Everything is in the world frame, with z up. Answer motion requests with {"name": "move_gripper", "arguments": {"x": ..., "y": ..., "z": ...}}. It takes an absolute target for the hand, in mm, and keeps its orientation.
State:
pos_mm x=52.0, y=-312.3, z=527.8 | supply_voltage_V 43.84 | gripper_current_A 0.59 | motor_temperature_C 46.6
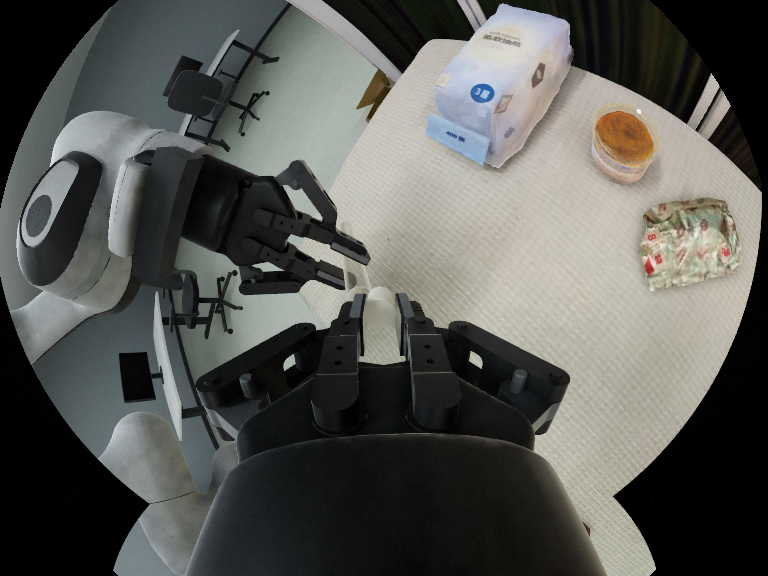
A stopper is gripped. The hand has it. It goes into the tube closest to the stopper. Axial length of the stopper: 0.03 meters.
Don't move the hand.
{"name": "move_gripper", "arguments": {"x": 52.0, "y": -312.3, "z": 527.8}}
